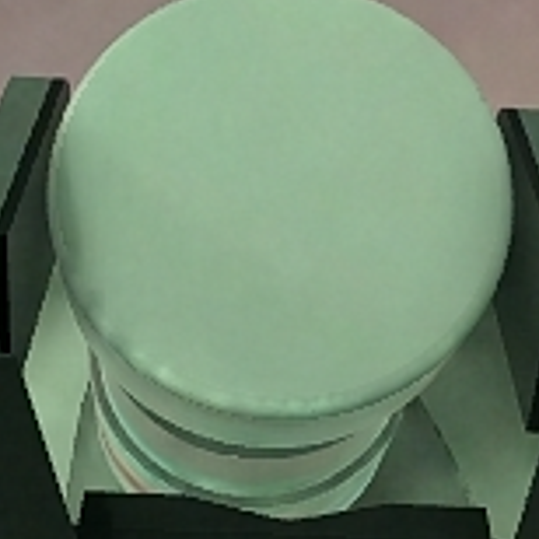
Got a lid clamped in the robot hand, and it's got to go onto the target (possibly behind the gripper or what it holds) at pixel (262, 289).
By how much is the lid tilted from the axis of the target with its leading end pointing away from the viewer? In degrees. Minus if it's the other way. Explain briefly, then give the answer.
If it were straight, the lid would be seen about 27° from end-on
It's seen about 20° from end-on
Its back end leans 27 - 20 = 7° toward the viewer, so its leading end points away from the viewer
Answer: +7
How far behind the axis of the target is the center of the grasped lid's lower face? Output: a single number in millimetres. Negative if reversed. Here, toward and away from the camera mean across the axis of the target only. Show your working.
Leading end at (275, 229), target at (262, 289)
Gap along the axis ≈ 9.6 mm
Pushed straight on, it lands at (270, 261)
Its miss has a component of 28.9 px away from the viewer
Scale that way ≈ 6.74 px/mm
Offset = 28.9 / 6.74 = 4.3 mm
Answer: +4.3
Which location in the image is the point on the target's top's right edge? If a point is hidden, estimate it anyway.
(429, 314)
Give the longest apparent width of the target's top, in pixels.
334 px
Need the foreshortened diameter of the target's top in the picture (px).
312 px
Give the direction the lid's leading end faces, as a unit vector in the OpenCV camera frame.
[-0.10, 0.48, 0.87]
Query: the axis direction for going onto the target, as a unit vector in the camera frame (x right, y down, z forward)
[-0.11, 0.59, 0.80]
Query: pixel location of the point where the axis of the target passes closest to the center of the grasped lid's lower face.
(267, 258)
